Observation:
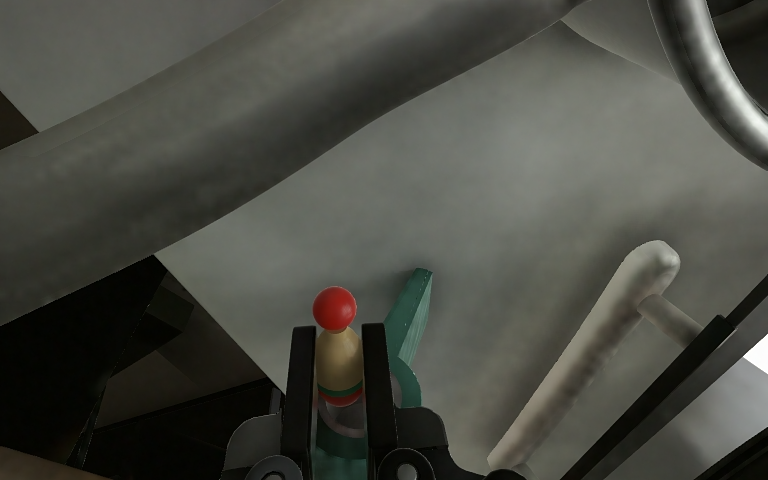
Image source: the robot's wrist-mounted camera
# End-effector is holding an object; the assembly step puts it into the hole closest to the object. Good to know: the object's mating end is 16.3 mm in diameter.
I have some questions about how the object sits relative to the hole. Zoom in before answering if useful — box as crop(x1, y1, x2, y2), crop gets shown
crop(190, 200, 440, 450)
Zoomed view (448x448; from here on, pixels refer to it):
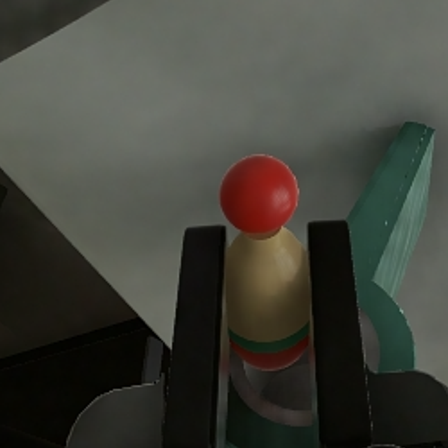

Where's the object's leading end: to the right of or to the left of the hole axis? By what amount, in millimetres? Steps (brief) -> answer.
Leading end at [272, 340], hole at [304, 350]
Gap along the axis ≈ 4.8 mm
Pushed straight in, it lands at [274, 356]
Its miss has a component of 30.7 px to the left
Scale that way ≈ 5.58 px/mm
Offset = 30.7 / 5.58 = 5.5 mm
So: Left, 5.5 mm

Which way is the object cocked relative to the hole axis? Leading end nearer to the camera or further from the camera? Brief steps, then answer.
Leading end at [272, 340]
30 mm back along its center line: [261, 219]
If it were straight, that would be at [260, 224]
The difference has a component of 5.7 px further from the camera
At about 5.02 px/mm, that's 5.7 / 5.02 = 1.1 mm
Its tail end leans asin(1.1 / 30) = 2° that way, so its leading end points nearer to the camera
So: Nearer

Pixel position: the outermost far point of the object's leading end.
[270, 309]

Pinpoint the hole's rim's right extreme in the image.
[364, 343]

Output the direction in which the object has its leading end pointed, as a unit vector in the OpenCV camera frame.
[0.00, 0.83, 0.56]

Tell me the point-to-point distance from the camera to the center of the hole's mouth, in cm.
13.5 cm

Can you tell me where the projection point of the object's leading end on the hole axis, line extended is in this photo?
[303, 335]
